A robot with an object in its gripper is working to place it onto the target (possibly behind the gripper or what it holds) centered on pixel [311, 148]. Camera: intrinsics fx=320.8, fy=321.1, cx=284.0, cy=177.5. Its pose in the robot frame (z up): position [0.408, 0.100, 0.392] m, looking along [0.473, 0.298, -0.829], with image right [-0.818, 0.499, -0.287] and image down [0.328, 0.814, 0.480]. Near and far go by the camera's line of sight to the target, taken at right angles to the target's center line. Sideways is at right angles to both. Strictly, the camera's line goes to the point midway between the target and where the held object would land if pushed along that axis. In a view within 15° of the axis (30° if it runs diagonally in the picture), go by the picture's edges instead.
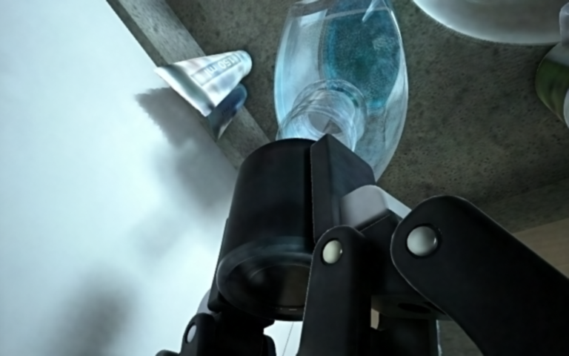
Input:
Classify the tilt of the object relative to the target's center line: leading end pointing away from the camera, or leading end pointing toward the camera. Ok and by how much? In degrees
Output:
toward, 7 deg
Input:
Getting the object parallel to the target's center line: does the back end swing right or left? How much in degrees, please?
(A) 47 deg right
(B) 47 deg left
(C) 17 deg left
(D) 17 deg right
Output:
C
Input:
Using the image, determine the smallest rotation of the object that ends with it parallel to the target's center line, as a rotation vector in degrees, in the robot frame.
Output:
[17, 5, 0]
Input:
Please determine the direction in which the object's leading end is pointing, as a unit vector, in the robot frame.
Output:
[0.08, -0.30, -0.95]
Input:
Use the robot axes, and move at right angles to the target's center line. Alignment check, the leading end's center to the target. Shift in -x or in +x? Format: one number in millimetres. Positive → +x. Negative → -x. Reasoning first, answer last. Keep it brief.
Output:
Move right ≈ -0.5 mm, along [-0.58, 0.81, 0.00]
Move away from the camera ≈ -0.8 mm, along [0.81, 0.58, 0.00]
x: -0.5 × -0.58 + -0.8 × 0.81 = -0.4 mm
Final answer: -0.4
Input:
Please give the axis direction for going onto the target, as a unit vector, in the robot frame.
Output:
[0.00, 0.00, -1.00]
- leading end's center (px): [294, 183]
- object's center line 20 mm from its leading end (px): [292, 226]
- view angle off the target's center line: 27 deg
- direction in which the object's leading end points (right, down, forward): [0.06, -0.67, 0.74]
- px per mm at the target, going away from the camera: 2.0
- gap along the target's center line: 30.0 mm
